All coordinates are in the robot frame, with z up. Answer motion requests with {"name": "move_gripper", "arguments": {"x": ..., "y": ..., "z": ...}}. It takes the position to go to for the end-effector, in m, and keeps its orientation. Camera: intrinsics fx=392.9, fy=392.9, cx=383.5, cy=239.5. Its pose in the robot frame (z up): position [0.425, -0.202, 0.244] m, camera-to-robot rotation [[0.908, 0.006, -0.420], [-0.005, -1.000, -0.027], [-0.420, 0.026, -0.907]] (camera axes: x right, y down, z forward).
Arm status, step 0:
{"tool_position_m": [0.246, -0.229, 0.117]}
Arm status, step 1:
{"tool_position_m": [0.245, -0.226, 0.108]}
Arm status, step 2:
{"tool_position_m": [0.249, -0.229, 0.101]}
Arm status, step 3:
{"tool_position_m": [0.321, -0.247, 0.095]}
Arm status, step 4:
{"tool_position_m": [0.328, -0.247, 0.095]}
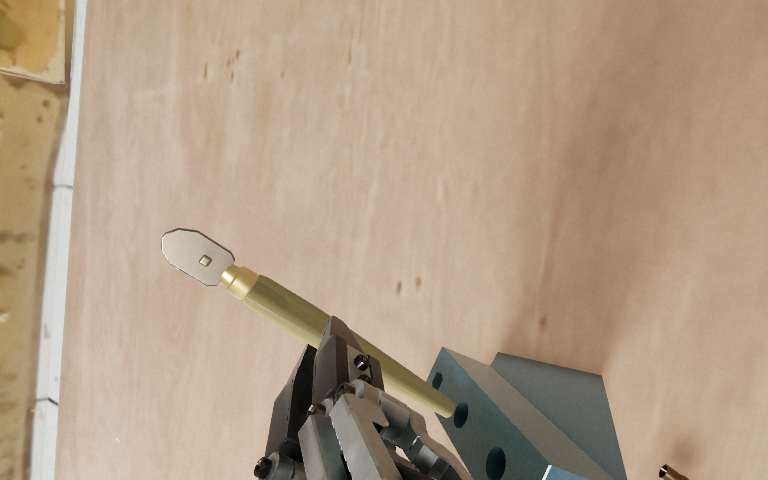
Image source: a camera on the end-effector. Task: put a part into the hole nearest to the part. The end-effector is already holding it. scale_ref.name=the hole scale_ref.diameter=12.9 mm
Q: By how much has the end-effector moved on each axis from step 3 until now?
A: [0.007, 0.000, 0.000]
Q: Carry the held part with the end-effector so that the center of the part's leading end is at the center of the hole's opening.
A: {"name": "move_gripper", "arguments": {"x": 0.334, "y": -0.249, "z": 0.093}}
